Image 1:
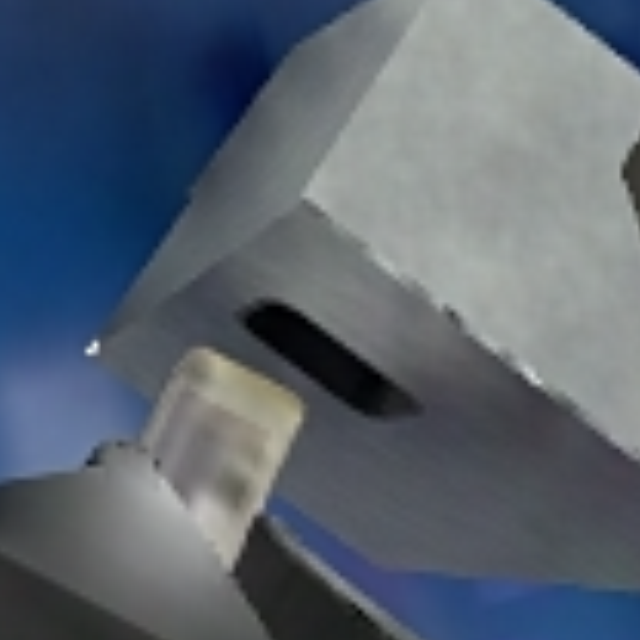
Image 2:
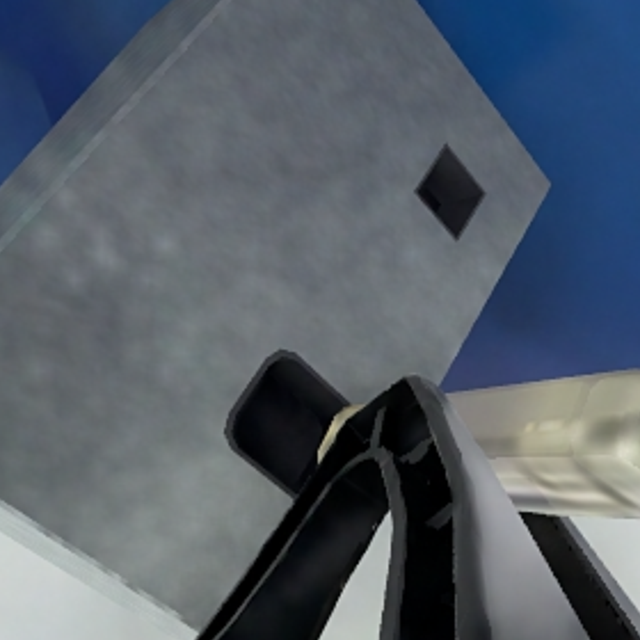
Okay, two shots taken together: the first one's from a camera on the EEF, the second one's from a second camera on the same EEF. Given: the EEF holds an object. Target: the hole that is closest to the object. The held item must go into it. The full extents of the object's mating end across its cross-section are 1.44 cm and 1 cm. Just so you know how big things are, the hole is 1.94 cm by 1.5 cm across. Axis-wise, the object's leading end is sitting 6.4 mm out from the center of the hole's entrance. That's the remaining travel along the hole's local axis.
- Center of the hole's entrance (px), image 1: [325, 362]
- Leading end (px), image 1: [245, 374]
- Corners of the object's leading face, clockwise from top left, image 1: [195, 334], [314, 398], [291, 411], [180, 352]
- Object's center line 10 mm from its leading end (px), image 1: [205, 460]
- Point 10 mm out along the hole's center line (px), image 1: [279, 439]
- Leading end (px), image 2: [361, 458]
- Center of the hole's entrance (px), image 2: [301, 431]
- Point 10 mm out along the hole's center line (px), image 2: [343, 432]
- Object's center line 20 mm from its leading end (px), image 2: [447, 454]
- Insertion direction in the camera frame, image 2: [-0.67, 0.04, 0.74]
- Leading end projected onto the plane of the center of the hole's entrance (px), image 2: [334, 456]
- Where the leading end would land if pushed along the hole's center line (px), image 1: [275, 326]
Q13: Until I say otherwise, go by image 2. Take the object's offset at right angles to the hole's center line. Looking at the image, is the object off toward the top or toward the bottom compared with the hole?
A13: It's off toward the bottom of the image.
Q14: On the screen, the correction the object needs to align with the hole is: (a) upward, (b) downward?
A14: (a) upward
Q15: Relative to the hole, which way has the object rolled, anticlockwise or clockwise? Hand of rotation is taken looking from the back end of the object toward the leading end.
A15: Anticlockwise
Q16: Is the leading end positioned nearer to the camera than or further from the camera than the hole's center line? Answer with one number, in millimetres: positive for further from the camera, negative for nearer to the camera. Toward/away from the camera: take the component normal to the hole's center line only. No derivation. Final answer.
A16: 5.9
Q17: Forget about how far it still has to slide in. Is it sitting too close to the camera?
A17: No
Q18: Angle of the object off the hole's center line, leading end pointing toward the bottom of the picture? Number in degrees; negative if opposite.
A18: 3
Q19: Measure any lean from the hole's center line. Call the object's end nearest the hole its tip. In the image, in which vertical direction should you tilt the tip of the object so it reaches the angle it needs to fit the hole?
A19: Up
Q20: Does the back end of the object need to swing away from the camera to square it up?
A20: Yes
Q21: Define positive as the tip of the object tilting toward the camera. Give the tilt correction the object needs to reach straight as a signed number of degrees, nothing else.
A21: 6
